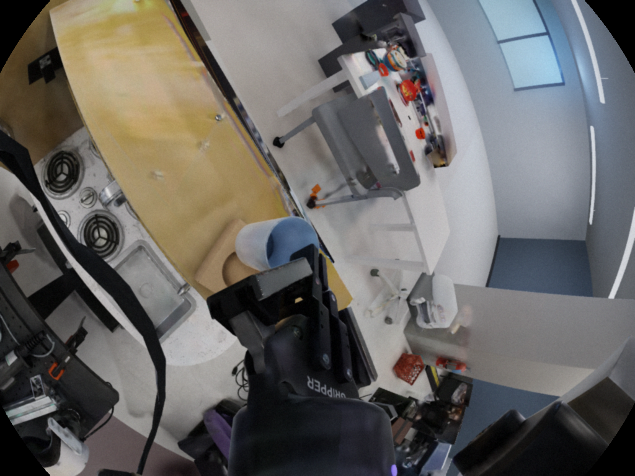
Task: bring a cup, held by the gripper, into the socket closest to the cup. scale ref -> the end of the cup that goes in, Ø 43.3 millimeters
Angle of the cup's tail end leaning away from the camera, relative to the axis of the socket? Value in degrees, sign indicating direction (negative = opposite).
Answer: 1
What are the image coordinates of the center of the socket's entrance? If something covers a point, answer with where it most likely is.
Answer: (242, 271)
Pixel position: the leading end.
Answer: (254, 245)
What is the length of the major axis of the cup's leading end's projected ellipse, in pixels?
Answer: 44 px
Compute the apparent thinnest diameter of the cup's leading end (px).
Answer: 39 px
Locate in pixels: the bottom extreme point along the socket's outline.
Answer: (238, 292)
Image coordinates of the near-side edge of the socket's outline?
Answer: (222, 266)
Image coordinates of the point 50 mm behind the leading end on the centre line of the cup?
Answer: (283, 248)
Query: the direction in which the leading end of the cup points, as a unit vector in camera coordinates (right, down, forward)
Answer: [-0.65, -0.02, 0.76]
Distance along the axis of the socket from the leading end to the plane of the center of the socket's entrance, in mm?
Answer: Unclear from this far: probably 12 to 40 mm. A closer look would settle it.
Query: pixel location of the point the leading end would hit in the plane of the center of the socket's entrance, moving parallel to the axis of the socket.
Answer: (243, 243)
